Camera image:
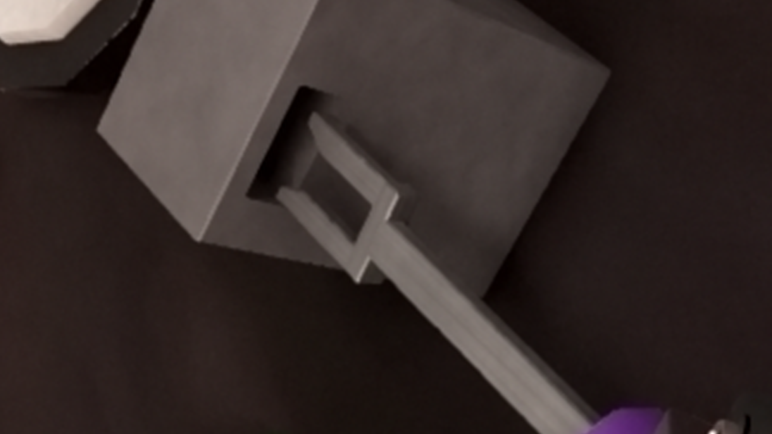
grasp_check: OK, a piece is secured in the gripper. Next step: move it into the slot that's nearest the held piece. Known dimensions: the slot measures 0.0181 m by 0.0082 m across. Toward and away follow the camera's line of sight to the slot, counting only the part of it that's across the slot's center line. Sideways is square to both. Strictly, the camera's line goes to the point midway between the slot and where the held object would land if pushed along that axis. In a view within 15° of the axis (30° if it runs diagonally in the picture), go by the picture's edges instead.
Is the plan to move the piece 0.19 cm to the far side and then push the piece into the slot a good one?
No. That move goes the wrong way. Twist the piece 5° clockwise, as seen from its back end. Shift the piece 0.19 cm to the near side. Then guide it straight in.
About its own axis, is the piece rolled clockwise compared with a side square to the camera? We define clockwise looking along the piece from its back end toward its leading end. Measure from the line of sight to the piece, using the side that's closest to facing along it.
No
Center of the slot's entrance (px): (294, 147)
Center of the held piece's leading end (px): (305, 156)
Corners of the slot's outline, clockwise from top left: (300, 83), (345, 98), (289, 208), (243, 197)
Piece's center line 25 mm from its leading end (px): (400, 252)
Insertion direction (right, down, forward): [-0.61, -0.59, 0.53]
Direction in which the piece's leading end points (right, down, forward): [-0.61, -0.60, 0.52]
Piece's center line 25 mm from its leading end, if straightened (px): (401, 249)
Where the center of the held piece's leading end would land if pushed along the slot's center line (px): (302, 154)
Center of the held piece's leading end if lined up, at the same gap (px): (297, 150)
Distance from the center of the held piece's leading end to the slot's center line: 0.19 cm
